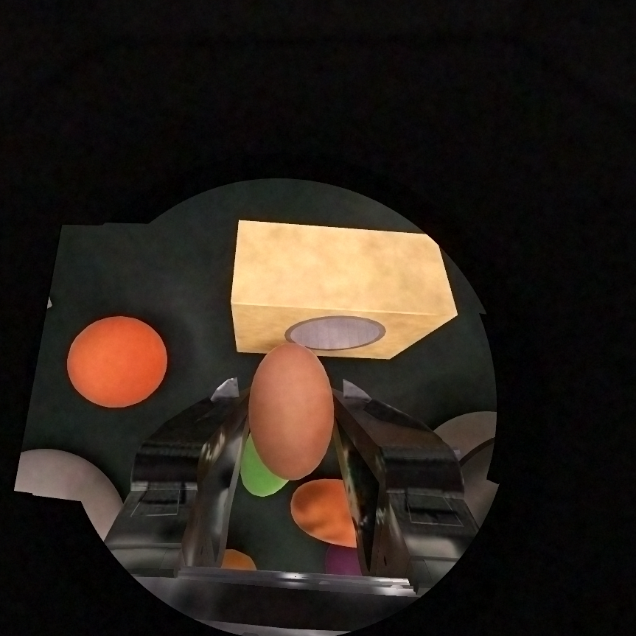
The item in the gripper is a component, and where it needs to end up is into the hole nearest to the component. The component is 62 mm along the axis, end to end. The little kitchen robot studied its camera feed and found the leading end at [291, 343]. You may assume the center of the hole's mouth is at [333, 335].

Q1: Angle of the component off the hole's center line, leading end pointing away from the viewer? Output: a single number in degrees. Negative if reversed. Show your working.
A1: If it were straight, the component would be seen about 70° from end-on
It's seen about 77° from end-on
Its back end leans 77 - 70 = 7° away from the viewer, so its leading end points toward the viewer
So: -7
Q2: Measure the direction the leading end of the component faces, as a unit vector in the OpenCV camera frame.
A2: [0.01, -0.95, 0.30]
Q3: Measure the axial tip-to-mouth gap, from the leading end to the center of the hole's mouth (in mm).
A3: 3.8 mm
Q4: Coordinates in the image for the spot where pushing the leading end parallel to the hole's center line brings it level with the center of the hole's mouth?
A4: [291, 336]
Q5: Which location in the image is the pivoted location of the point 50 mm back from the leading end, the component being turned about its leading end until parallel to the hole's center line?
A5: [291, 451]
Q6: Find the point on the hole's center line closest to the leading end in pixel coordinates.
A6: [334, 342]
